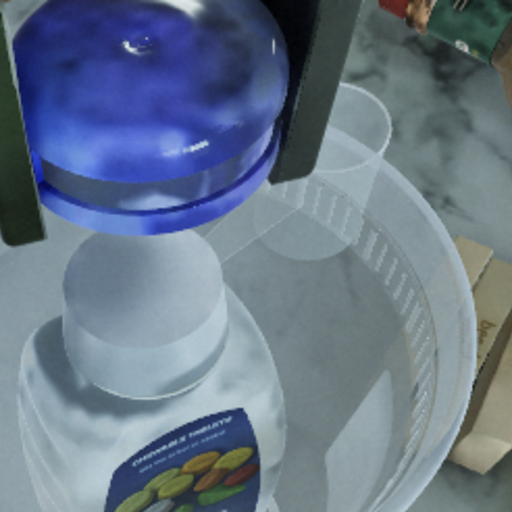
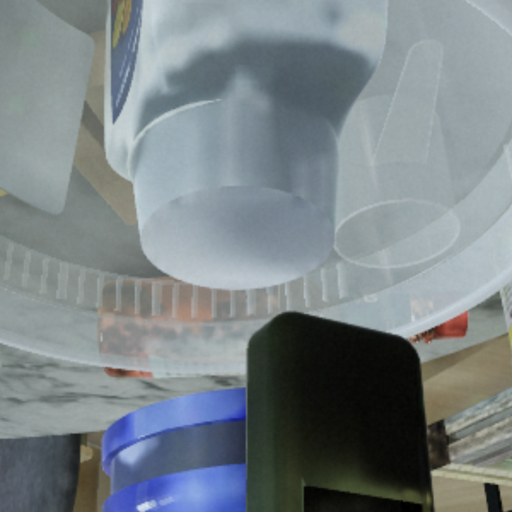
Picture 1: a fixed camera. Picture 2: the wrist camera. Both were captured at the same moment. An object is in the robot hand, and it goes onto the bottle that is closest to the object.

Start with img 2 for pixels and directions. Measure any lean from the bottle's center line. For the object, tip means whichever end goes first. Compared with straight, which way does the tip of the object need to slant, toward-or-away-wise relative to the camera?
Away from the camera
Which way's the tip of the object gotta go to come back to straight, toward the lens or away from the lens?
Away
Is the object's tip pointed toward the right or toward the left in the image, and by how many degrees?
Toward the left, 3°
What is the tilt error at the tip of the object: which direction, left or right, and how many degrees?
Left, 3°
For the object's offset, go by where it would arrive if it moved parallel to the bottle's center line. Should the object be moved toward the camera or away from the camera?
toward the camera
